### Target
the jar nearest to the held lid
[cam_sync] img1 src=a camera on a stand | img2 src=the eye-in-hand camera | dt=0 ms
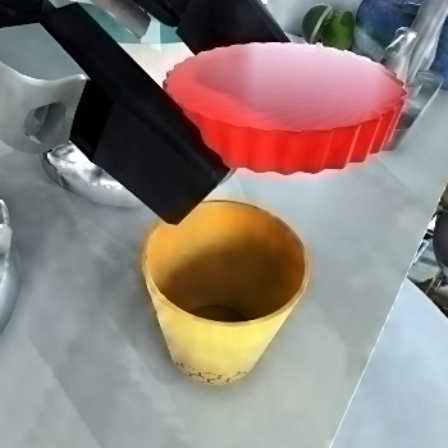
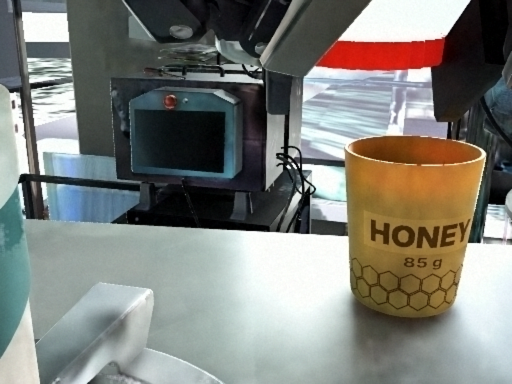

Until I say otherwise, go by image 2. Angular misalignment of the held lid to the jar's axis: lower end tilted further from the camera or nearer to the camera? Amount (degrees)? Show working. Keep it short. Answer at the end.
If it were straight, the held lid would be seen about 86° from end-on
It's seen about 82° from end-on
Its back end leans 86 - 82 = 4° nearer to the camera, so its lower end points further from the camera
So: 4 deg further
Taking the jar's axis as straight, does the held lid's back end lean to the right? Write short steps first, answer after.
Lower end at (359, 57)
10 mm back along its center line: (362, 23)
If it were straight, that would be at (361, 23)
The difference has a component of 1.1 px to the right
At about 3.29 px/mm, that's 1.1 / 3.29 = 0.3 mm
Its back end leans asin(0.3 / 10) = 2° that way, so its lower end points to the left
So: Yes
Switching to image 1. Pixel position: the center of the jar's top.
(226, 252)
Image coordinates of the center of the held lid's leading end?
(276, 114)
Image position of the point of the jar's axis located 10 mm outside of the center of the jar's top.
(230, 225)
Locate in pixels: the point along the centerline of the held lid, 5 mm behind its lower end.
(279, 90)
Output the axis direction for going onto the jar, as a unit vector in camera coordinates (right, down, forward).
[-0.07, 0.61, 0.79]
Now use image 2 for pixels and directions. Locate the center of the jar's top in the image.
(413, 148)
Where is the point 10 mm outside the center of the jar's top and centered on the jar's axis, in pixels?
(415, 118)
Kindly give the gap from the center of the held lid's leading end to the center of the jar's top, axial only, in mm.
29.3
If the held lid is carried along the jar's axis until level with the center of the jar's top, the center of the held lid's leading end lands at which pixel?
(354, 147)
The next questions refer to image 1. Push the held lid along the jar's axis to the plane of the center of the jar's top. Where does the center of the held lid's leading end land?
(256, 212)
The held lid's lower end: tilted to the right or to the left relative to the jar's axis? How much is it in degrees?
5 deg right
